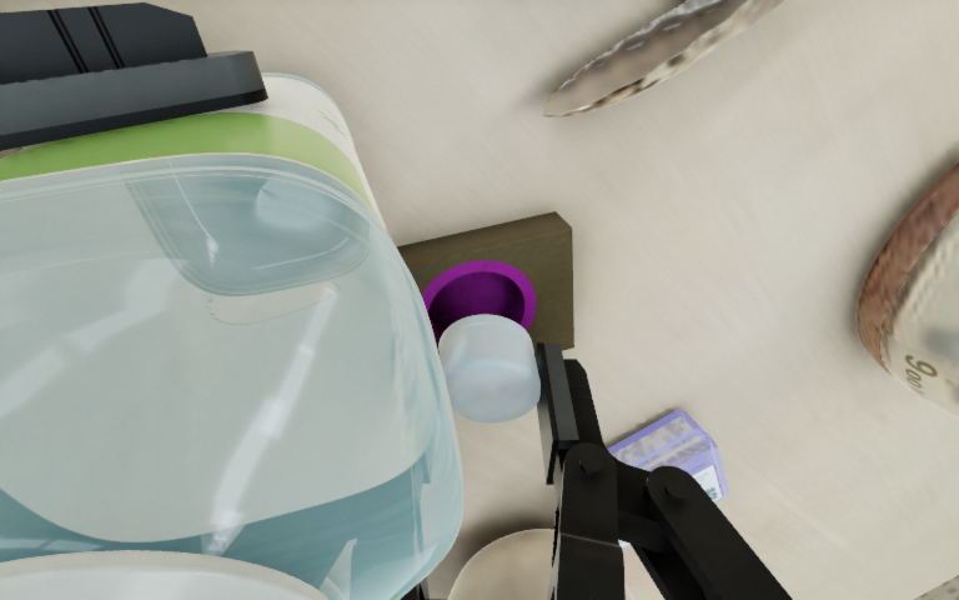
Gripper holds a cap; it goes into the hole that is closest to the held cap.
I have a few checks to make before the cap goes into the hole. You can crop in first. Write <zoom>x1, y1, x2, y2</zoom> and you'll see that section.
<zoom>360, 230, 580, 450</zoom>
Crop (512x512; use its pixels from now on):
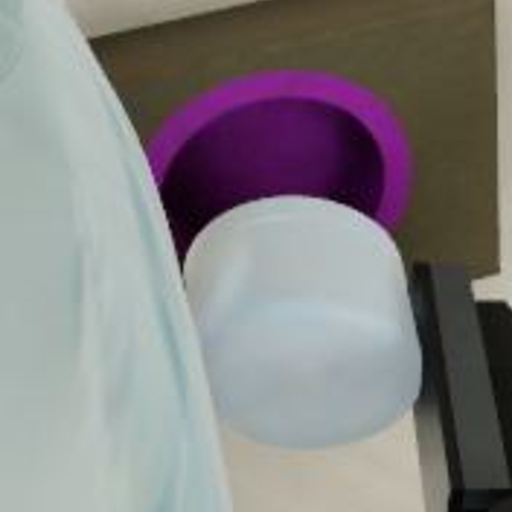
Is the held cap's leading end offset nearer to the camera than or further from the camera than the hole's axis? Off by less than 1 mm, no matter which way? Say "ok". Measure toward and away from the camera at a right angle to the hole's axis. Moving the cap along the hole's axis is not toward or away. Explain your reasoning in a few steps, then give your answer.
Leading end at [293, 275], hole at [274, 196]
Gap along the axis ≈ 12.5 mm
Pushed straight in, it lands at [275, 226]
Its miss has a component of 28.5 px further from the camera
Scale that way ≈ 5.13 px/mm
Offset = 28.5 / 5.13 = 5.6 mm
So: Further
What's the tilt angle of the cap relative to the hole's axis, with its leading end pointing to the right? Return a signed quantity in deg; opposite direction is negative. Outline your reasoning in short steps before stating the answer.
Leading end at [293, 275]
20 mm back along its center line: [292, 386]
If it were straight, that would be at [329, 369]
The difference has a component of 40.2 px to the left
At about 7.61 px/mm, that's 40.2 / 7.61 = 5.3 mm
Its tail end leans asin(5.3 / 20) = 15° that way, so its leading end points to the right
So: 15
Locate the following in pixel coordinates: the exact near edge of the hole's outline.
[238, 103]
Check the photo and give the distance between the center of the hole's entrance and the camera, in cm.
15.8 cm
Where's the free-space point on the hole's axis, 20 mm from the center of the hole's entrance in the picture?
[306, 276]
